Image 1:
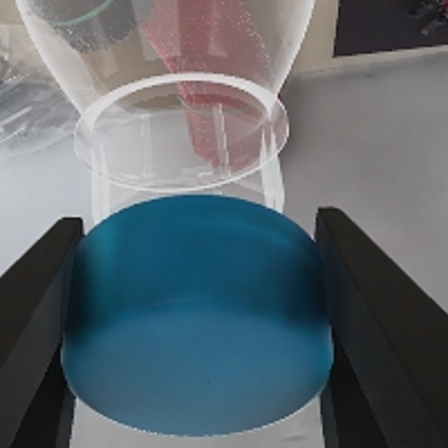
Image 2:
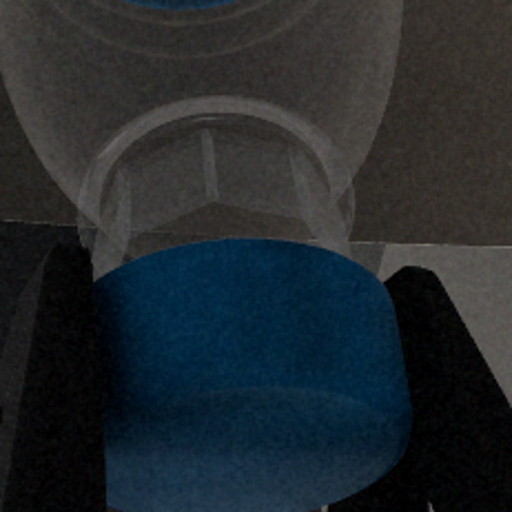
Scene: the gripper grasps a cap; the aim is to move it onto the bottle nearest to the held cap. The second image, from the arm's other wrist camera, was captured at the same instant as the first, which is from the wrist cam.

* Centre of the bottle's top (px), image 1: [189, 221]
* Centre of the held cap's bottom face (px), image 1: [197, 272]
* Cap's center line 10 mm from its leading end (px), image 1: [197, 344]
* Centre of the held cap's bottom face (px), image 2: [227, 333]
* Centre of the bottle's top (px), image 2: [224, 292]
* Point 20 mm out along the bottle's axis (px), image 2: [239, 441]
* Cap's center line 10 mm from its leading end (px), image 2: [236, 423]
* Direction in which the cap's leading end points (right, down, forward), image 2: [-0.07, -0.65, 0.75]
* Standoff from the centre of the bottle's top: 0.68 cm
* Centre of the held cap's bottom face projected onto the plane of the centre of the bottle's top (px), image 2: [223, 287]
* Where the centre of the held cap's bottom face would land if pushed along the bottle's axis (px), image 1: [192, 223]
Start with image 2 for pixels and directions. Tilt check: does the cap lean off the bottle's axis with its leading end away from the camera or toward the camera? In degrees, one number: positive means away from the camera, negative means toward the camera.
-13
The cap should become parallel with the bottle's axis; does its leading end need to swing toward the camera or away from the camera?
Away
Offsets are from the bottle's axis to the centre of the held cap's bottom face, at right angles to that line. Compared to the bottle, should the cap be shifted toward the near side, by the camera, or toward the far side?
Toward the far side, 0.8 mm.
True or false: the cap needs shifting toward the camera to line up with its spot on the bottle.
False
